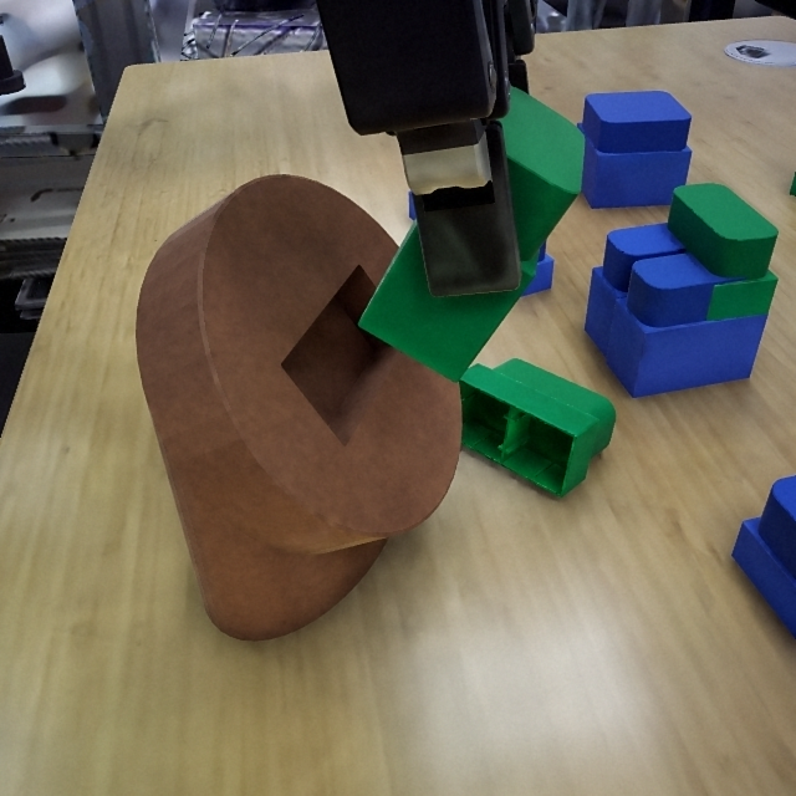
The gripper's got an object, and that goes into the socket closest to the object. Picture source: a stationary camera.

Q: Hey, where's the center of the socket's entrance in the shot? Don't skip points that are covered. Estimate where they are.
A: [352, 349]

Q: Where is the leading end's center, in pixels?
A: [428, 303]

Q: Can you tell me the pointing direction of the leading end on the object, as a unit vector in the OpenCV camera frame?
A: [-0.46, 0.68, 0.57]

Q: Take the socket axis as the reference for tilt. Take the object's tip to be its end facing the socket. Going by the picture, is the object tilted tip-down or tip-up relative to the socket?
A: tip-down

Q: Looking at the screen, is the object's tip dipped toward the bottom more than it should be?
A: Yes

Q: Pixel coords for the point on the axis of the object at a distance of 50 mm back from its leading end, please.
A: [520, 161]

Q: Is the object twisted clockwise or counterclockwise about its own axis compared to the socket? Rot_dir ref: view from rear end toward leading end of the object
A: counterclockwise

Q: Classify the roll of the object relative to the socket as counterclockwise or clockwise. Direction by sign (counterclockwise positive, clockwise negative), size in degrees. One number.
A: +2

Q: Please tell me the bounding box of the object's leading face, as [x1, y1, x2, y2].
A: [356, 236, 486, 384]

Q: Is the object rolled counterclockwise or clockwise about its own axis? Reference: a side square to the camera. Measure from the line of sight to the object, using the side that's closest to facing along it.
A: counterclockwise

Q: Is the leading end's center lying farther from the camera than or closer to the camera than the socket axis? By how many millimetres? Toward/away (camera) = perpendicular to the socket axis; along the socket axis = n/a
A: closer, 11.3 mm

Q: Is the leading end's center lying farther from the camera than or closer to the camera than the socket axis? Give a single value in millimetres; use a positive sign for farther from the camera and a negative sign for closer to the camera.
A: -11.3

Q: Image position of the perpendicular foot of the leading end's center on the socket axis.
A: [450, 305]

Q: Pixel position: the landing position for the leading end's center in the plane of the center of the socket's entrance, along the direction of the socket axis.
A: [329, 348]

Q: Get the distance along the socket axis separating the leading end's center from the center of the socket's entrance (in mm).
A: 41.2 mm

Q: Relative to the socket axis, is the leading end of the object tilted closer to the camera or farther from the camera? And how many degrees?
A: farther, 2°
